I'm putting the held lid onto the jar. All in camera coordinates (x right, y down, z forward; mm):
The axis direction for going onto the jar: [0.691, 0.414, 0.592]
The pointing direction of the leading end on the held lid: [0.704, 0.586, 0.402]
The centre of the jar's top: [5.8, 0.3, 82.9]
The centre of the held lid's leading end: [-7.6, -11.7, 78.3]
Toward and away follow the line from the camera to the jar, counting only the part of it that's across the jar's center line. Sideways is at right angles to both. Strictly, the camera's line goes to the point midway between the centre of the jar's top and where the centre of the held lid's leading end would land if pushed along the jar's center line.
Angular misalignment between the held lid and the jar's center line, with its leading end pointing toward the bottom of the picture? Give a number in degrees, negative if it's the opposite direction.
7
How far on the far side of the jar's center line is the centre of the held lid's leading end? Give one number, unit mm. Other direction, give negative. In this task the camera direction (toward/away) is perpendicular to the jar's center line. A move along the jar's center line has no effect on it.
6.9
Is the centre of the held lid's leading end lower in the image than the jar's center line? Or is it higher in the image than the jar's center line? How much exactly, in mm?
higher, 2.9 mm
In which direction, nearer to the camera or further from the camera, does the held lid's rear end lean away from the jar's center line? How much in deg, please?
further, 13°
